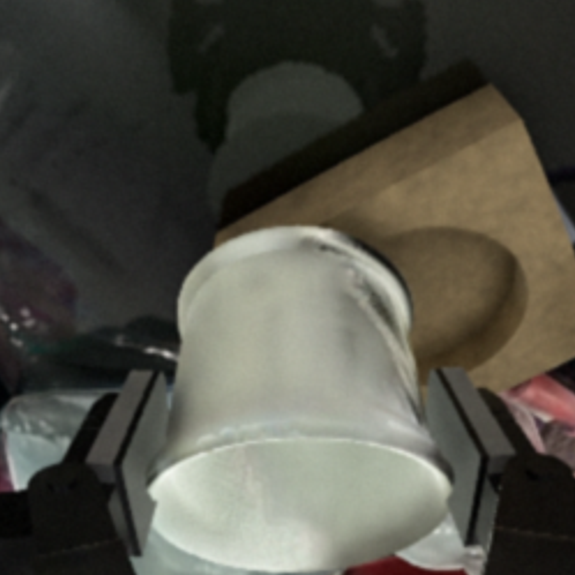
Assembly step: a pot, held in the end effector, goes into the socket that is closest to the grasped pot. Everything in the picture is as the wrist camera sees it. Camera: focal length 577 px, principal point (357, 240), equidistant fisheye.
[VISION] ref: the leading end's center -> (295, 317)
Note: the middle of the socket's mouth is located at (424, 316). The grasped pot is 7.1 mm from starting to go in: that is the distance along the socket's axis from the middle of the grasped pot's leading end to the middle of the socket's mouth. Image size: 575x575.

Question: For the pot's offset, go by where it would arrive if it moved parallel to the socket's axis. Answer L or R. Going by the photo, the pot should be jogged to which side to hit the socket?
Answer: R
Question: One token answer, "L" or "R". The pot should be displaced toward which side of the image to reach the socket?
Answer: R
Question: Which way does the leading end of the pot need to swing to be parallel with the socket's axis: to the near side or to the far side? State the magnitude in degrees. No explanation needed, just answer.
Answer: Far side, 2 degrees
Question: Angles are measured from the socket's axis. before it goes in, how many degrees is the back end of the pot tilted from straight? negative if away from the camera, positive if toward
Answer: -2°
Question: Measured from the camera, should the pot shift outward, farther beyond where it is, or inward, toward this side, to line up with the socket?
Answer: Outward
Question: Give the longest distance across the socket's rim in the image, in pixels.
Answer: 217 px
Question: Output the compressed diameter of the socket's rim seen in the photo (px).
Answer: 155 px
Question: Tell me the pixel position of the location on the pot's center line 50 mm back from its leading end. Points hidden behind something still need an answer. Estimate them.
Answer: (298, 475)
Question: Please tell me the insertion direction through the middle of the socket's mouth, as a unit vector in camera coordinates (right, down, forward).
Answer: [-0.09, -0.57, 0.81]
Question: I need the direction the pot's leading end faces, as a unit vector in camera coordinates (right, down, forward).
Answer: [-0.08, -0.60, 0.80]
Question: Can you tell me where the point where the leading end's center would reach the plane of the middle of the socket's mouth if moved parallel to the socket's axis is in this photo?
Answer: (295, 300)
